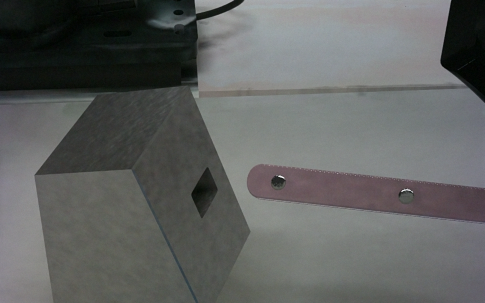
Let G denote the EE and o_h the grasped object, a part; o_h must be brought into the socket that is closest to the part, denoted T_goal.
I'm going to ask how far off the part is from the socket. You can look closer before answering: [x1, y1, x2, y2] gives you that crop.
[150, 53, 400, 303]
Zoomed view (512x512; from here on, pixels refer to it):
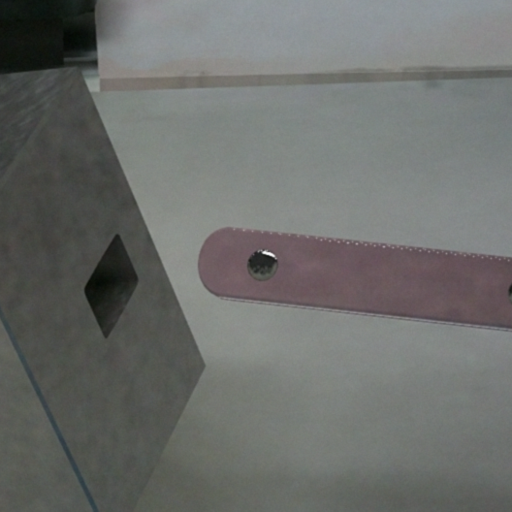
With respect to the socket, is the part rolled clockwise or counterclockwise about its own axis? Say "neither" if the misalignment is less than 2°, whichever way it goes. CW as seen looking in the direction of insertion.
Counterclockwise
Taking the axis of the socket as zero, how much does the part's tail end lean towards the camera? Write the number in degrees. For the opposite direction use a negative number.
-12
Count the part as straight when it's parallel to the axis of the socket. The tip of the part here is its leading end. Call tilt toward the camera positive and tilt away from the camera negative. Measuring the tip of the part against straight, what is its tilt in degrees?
+12°
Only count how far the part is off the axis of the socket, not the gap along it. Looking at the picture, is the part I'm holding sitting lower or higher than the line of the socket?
higher
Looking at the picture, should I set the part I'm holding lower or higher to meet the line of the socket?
lower
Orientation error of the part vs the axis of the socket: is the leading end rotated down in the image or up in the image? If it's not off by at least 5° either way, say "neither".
Up
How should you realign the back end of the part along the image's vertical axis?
Tilt it up
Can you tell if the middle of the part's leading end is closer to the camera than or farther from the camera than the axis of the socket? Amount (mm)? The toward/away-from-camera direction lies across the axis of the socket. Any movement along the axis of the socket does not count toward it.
0 mm
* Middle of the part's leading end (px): (202, 261)
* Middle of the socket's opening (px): (111, 285)
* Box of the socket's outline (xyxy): [82, 230, 139, 341]
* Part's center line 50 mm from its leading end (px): (482, 291)
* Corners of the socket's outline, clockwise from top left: (117, 230), (139, 281), (106, 341), (82, 289)
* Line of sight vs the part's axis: 75°
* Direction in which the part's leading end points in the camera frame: [-0.96, -0.09, 0.28]
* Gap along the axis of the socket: 19 mm
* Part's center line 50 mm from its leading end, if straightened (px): (468, 247)
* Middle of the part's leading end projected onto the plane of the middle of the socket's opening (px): (110, 266)
